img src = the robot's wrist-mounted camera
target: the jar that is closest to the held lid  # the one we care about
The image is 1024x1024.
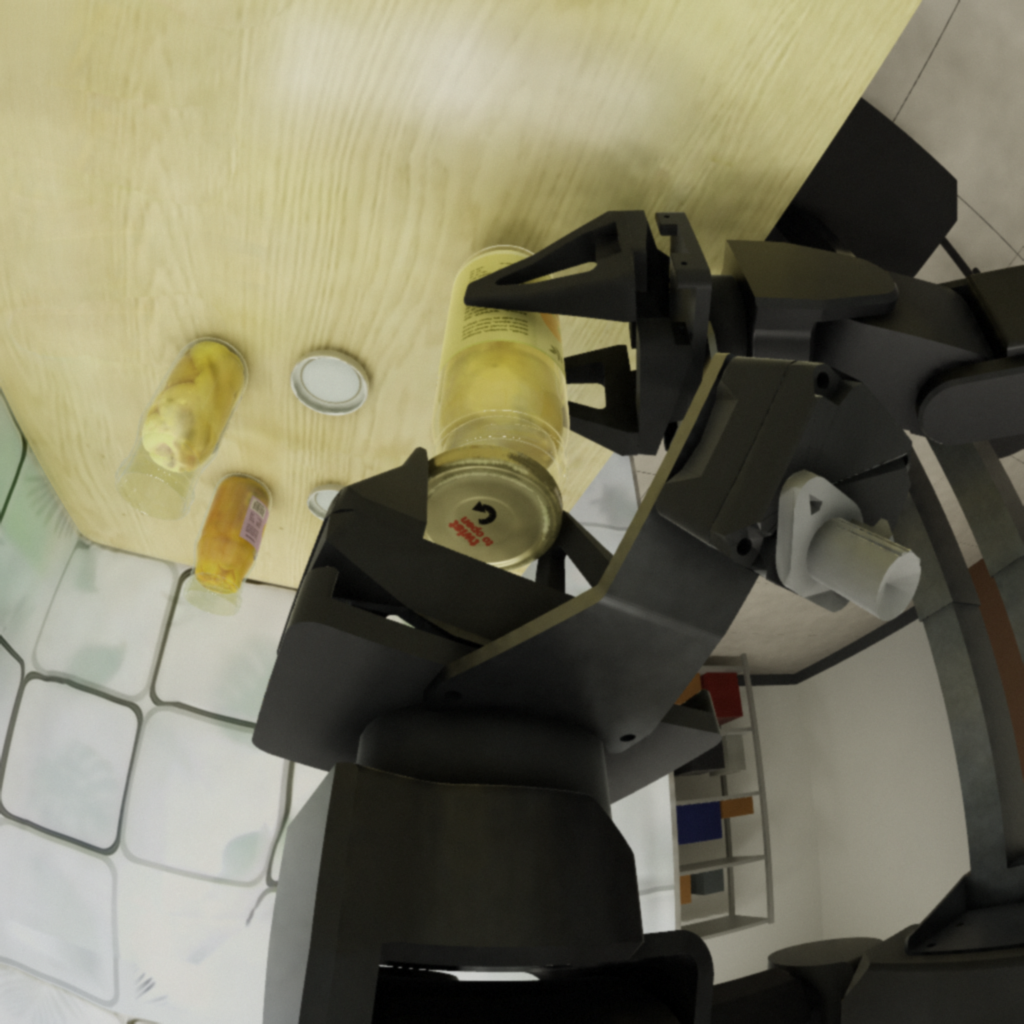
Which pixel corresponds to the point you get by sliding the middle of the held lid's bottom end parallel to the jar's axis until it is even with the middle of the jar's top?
(485, 480)
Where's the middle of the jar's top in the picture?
(499, 481)
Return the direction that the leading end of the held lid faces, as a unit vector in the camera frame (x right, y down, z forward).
[0.01, -0.68, 0.74]
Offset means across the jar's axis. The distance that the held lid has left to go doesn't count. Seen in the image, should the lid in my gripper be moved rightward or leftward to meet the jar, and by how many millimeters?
Rightward, 5.1 mm
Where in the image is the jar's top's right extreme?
(566, 483)
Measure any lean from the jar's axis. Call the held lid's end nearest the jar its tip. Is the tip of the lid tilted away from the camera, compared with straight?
Yes
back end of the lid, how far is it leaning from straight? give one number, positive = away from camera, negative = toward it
-13.0°
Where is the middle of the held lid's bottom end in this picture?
(484, 507)
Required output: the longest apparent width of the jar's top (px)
136 px
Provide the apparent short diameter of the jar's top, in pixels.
83 px
